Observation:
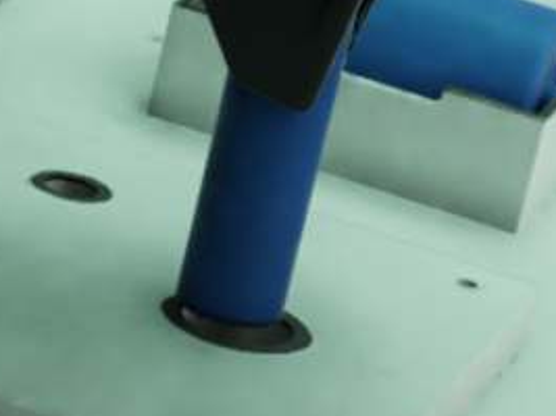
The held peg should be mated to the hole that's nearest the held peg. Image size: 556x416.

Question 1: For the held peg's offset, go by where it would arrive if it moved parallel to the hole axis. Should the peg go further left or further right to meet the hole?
right

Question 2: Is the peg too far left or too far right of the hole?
left

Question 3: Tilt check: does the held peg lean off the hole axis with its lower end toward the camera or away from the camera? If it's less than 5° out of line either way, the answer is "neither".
neither

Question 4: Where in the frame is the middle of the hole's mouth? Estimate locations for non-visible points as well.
[238, 321]

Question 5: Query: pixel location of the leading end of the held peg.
[228, 307]

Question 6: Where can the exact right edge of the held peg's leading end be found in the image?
[281, 319]

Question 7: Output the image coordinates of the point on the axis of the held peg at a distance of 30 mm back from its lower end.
[273, 117]

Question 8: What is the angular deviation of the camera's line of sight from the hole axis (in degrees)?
69°

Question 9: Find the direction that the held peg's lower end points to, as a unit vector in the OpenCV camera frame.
[-0.24, 0.91, 0.35]

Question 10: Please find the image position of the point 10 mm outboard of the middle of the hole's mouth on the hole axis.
[253, 259]

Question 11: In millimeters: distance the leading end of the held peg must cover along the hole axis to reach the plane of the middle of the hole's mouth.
1.7 mm

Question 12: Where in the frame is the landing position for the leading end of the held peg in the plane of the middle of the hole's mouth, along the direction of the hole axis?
[225, 317]
